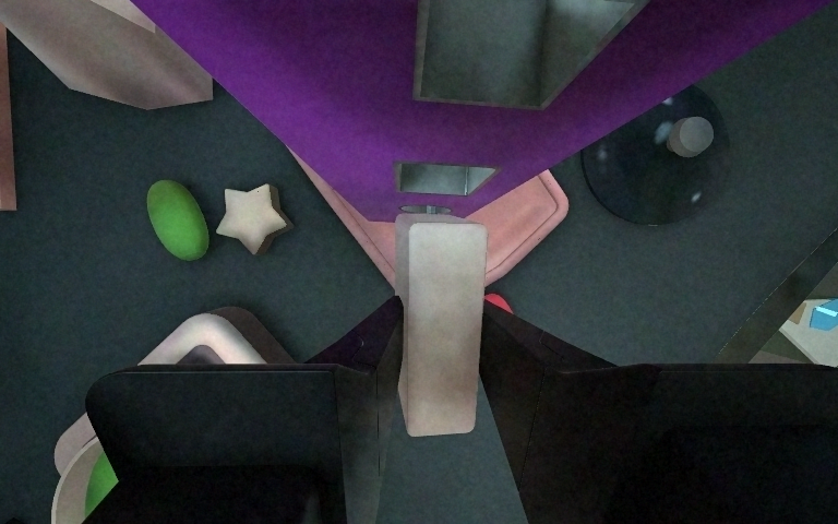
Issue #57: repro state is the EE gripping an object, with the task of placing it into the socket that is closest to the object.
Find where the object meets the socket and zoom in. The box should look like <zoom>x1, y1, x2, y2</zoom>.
<zoom>240, 74, 690, 524</zoom>
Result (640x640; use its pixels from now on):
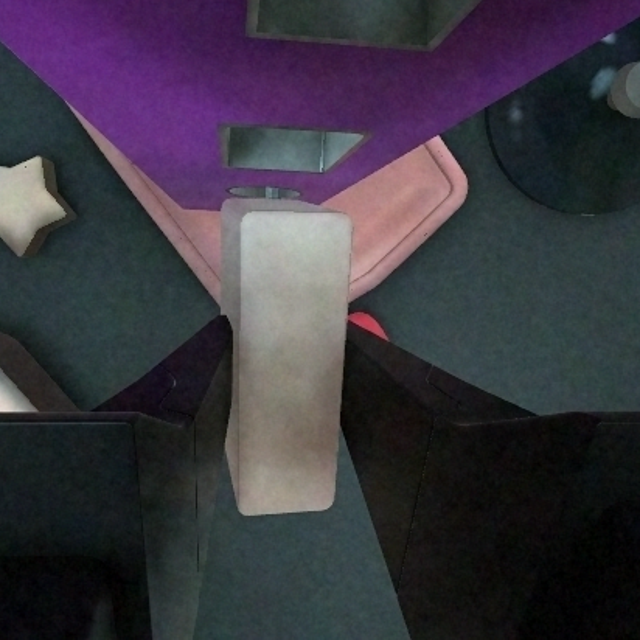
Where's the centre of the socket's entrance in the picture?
[284, 153]
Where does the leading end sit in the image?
[279, 202]
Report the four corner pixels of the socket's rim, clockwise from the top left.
[225, 125], [366, 134], [324, 172], [227, 166]
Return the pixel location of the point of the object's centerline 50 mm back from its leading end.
[271, 396]
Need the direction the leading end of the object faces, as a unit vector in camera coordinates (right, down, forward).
[0.03, -0.97, -0.24]
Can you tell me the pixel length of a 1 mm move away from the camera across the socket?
1.1
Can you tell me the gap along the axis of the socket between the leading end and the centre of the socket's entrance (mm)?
11 mm
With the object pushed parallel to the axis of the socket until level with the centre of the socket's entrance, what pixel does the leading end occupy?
[281, 155]
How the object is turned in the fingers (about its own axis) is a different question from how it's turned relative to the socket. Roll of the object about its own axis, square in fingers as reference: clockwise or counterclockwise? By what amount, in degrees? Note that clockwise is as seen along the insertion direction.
clockwise, 8.9°
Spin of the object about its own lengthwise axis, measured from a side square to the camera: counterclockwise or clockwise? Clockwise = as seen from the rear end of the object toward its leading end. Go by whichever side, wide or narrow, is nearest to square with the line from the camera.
clockwise
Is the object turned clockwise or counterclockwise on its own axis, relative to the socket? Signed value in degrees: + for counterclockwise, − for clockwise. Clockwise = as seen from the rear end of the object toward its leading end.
-8.5
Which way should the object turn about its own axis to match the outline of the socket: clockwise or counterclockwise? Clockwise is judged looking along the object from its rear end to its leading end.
counterclockwise
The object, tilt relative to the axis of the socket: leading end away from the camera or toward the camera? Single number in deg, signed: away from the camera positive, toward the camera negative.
-12.5
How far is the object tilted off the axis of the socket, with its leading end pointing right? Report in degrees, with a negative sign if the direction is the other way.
-0.7
